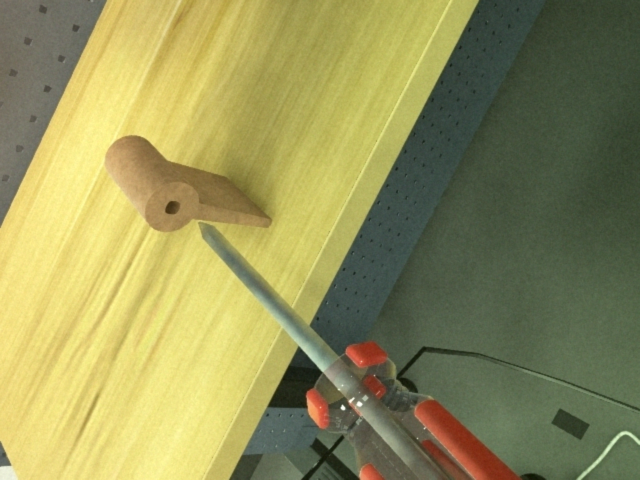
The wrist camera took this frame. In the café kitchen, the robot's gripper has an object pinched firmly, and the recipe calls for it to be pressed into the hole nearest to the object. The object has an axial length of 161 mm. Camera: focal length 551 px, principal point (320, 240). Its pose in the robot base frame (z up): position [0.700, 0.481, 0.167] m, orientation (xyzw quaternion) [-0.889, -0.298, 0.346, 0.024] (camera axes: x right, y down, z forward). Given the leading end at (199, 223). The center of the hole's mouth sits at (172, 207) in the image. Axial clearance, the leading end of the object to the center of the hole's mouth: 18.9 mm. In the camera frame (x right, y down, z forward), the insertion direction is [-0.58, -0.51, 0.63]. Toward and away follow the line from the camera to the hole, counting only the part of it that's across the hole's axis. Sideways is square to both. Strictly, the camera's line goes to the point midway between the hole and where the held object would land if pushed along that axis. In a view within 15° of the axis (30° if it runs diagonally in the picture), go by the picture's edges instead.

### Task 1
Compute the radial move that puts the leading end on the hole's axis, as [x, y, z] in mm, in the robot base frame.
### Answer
[0.0, -4.2, -0.8]
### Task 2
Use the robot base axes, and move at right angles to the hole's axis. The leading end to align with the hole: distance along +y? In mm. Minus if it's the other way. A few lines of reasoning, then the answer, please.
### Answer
Move right ≈ -3.6 mm, along [0.00, 0.92, -0.40]
Move farther from the camera ≈ 2.4 mm, along [0.00, -0.40, -0.92]
y: -3.6 × 0.92 + 2.4 × -0.4 = -4.3 mm
Final answer: -4.3
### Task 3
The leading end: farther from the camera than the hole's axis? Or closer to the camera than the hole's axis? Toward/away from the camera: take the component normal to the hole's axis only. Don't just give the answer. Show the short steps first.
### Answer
Leading end at (199, 223), hole at (172, 207)
Gap along the axis ≈ 18.9 mm
Pushed straight in, it lands at (176, 197)
Its miss has a component of 5.2 px closer to the camera
Scale that way ≈ 2.2 px/mm
Offset = 5.2 / 2.2 = 2.4 mm
Final answer: closer
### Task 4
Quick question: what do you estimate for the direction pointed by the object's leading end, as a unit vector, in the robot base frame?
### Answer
[-1.00, -0.01, 0.01]
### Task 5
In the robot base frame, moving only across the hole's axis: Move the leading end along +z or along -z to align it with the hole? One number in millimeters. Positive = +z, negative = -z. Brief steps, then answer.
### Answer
Move right ≈ -3.6 mm, along [0.00, 0.92, -0.40]
Move farther from the camera ≈ 2.4 mm, along [0.00, -0.40, -0.92]
z: -3.6 × -0.4 + 2.4 × -0.92 = -0.8 mm
Final answer: -0.8
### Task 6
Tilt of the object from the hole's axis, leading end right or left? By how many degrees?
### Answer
0°
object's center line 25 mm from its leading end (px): (235, 261)
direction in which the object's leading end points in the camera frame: [-0.59, -0.51, 0.63]
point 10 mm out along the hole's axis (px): (184, 221)
